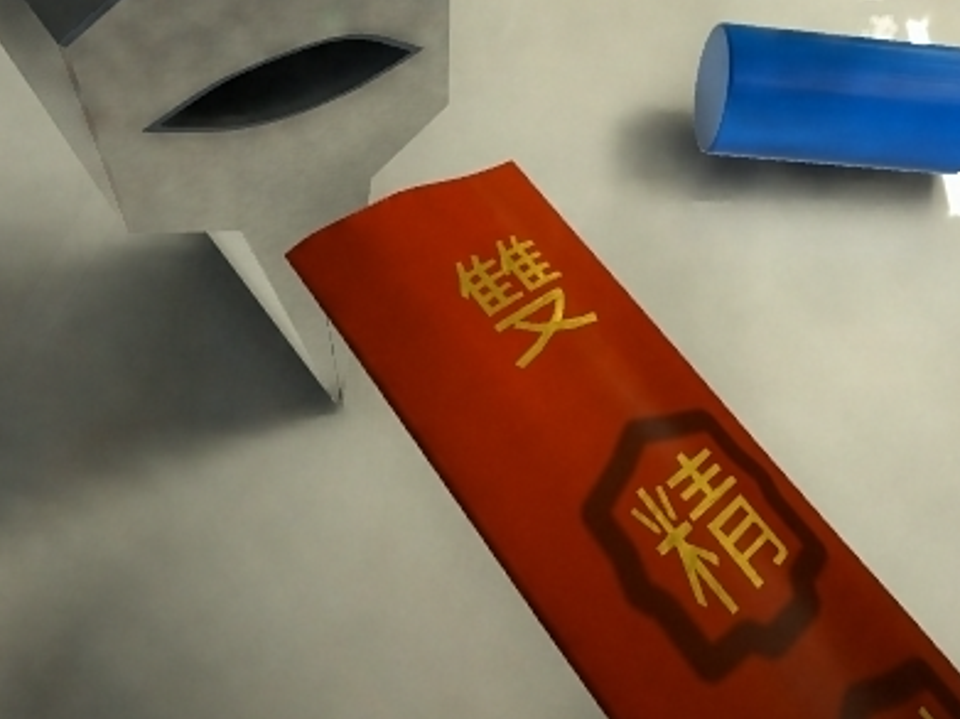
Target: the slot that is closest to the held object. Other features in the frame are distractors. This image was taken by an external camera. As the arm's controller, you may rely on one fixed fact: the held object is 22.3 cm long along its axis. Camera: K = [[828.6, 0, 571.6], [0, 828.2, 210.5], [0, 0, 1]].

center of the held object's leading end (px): (405, 198)
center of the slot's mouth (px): (297, 82)
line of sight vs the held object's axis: 63.2°
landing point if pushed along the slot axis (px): (313, 103)
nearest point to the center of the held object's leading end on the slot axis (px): (391, 178)
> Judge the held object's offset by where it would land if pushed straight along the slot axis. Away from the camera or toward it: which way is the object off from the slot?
away
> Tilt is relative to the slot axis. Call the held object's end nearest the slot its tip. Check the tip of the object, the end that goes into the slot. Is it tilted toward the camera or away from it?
Toward the camera
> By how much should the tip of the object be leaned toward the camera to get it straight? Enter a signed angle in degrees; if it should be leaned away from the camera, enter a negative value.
-10.2°
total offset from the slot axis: 4 mm
